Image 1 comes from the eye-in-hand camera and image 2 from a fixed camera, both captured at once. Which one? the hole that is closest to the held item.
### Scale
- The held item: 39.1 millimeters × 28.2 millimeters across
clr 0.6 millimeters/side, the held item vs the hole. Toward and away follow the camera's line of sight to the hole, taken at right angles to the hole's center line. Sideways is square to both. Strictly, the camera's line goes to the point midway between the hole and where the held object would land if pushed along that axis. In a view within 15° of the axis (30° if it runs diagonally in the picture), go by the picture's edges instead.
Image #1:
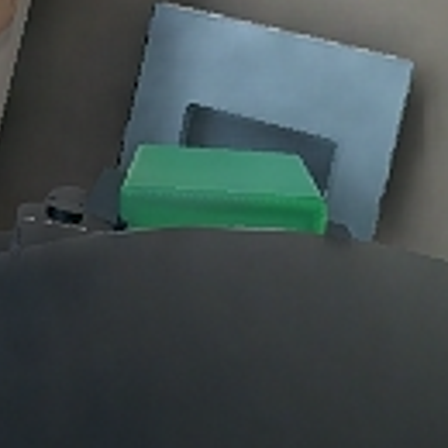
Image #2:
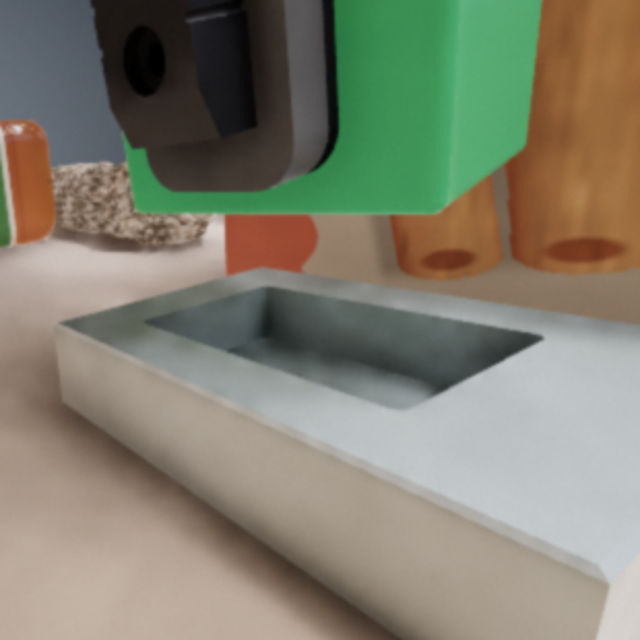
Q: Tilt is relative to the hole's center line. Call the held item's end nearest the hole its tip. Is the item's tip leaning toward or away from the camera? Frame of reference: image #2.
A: It's leaning away from the camera.
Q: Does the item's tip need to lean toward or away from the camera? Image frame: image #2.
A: It needs to lean toward the camera.
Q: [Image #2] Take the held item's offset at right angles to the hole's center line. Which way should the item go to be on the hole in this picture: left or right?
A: right
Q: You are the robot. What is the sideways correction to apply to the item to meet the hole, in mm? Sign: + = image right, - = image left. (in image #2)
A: +1.3 mm
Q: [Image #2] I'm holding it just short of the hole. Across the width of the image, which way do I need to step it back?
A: To the right.
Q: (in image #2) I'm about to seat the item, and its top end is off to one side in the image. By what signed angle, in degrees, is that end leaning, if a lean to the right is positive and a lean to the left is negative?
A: -3.6°
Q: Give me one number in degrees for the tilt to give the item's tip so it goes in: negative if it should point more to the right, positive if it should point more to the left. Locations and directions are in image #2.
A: +3.6°
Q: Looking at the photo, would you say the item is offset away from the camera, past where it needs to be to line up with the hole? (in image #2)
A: Yes
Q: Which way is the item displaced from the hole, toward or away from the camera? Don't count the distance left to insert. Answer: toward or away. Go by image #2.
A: away
